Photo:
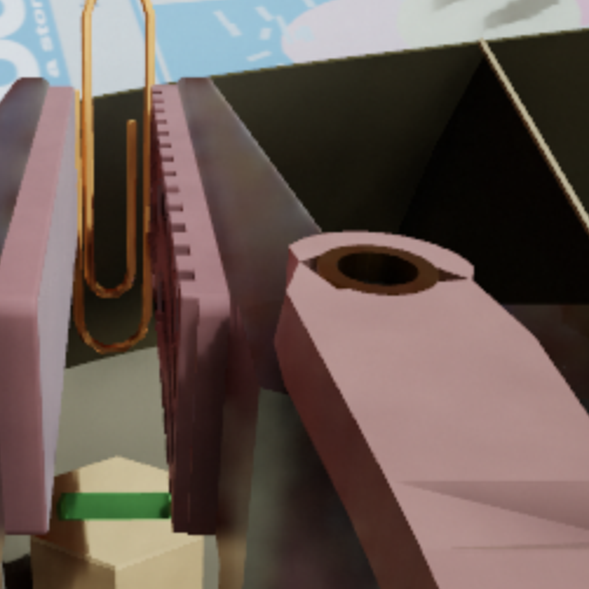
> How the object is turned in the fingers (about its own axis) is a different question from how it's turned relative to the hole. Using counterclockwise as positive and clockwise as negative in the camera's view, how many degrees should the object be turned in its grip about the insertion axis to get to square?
-12°

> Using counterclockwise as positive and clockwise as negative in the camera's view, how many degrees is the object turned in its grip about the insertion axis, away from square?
+12°

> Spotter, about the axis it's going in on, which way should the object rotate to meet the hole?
Clockwise

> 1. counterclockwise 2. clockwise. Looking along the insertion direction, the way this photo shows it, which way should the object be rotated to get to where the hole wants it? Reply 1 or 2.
2

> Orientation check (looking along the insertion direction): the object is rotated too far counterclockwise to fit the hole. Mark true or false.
True

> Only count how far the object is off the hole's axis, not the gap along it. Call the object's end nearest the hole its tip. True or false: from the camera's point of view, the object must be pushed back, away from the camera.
False
